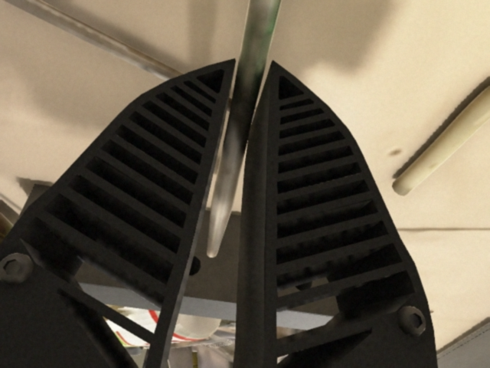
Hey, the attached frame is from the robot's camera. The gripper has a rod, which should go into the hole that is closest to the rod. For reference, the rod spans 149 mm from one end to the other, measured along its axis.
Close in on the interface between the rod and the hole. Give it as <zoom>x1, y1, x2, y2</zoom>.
<zoom>130, 200, 250, 320</zoom>
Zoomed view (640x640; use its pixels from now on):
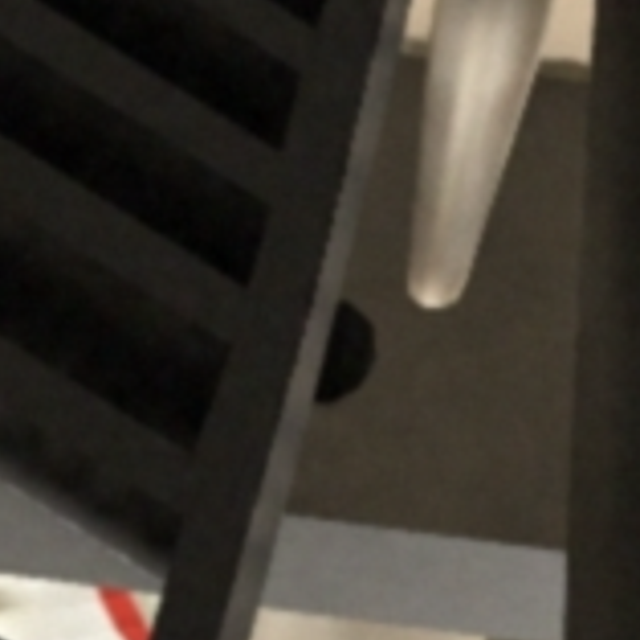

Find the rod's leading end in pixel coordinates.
(435, 280)

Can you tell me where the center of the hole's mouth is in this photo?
(321, 350)

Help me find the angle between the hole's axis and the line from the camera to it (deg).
20.1

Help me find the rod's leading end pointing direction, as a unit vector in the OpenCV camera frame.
[-0.16, 0.54, 0.83]

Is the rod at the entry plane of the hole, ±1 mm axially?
No

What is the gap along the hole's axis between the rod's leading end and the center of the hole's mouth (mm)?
28.9

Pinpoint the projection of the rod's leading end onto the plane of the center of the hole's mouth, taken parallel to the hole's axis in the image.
(406, 414)

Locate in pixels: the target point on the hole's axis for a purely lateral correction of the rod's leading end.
(336, 206)

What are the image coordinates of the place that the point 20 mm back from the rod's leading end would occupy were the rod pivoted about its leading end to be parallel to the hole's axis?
(463, 156)

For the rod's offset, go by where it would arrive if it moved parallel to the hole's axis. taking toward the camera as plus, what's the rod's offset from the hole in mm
+4.4 mm

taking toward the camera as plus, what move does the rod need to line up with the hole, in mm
-4.4 mm

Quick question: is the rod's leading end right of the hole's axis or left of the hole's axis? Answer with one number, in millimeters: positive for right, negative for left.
7.7

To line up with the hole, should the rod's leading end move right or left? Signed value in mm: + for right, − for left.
-7.7
